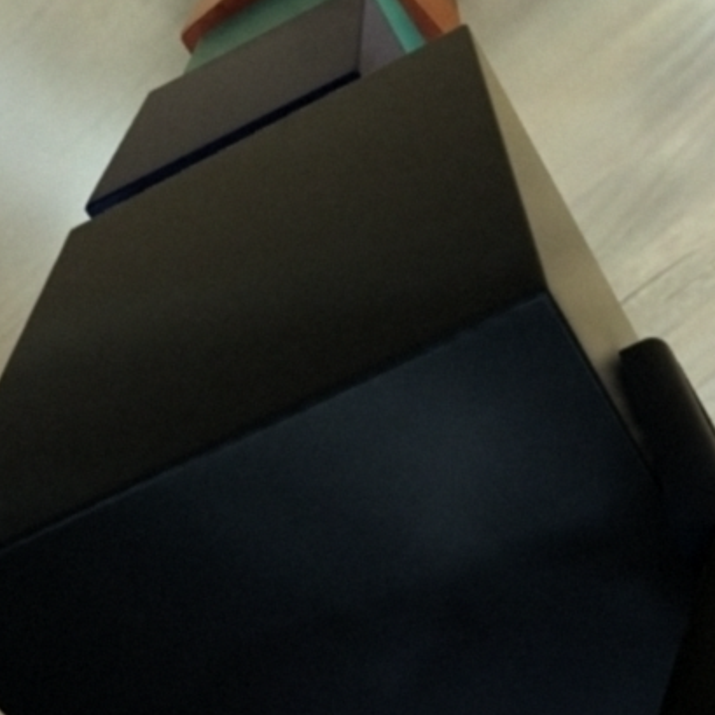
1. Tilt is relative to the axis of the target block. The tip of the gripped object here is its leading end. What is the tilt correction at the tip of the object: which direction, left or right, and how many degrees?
Right, 2°
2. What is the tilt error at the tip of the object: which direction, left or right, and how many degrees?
Left, 2°
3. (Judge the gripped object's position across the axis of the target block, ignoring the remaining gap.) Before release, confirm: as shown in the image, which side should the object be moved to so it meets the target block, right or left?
Left
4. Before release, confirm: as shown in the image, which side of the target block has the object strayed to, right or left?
Right
